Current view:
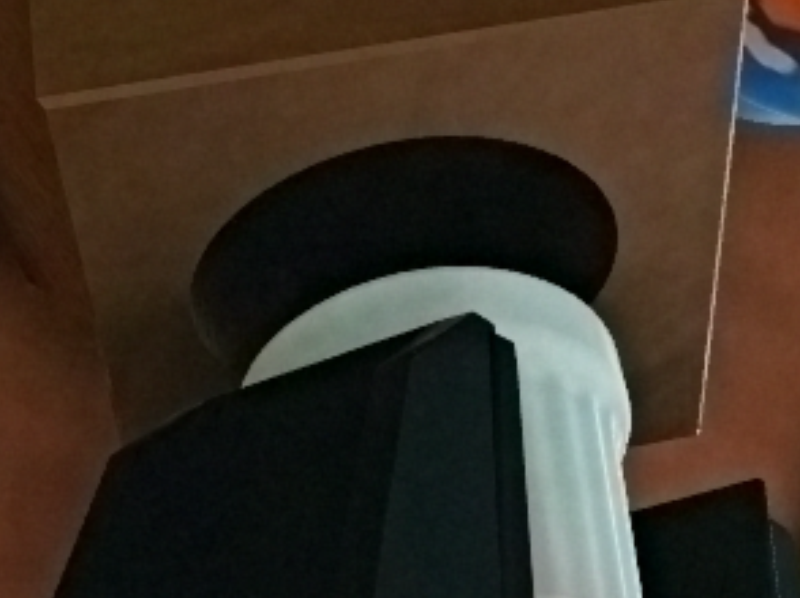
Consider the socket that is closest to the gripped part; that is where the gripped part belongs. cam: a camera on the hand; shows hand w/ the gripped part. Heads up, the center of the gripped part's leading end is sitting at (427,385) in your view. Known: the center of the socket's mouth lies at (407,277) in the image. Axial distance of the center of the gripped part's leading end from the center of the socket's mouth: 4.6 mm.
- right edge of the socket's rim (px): (618,230)
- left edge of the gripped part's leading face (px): (237,424)
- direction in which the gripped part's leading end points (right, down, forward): [-0.17, -0.65, 0.74]
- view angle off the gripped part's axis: 53 degrees
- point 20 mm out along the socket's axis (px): (464,544)
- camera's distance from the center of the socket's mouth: 14.6 cm
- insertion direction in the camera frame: [-0.20, -0.70, 0.69]
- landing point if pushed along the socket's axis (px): (415,329)

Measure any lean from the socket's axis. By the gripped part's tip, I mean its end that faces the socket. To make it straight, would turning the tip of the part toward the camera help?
Yes

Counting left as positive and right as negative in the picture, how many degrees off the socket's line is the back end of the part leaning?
2°

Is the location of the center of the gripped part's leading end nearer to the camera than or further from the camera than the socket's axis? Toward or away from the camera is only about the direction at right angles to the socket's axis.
further

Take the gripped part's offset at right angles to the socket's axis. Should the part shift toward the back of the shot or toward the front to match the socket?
Toward the front
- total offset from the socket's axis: 6.2 mm
